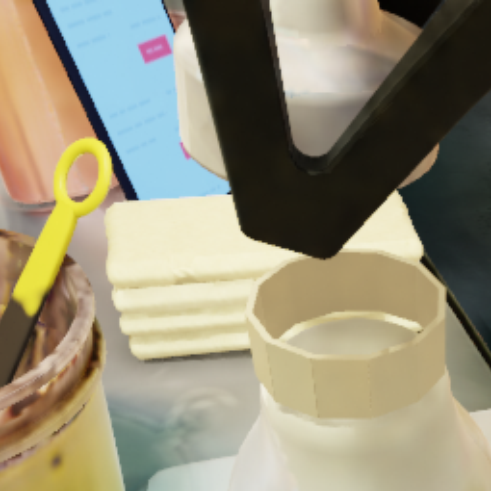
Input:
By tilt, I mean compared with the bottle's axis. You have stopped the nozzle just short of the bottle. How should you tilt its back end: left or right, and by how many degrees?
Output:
Left, 5°
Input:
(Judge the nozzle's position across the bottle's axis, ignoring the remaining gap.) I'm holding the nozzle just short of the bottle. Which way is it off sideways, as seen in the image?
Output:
Left.
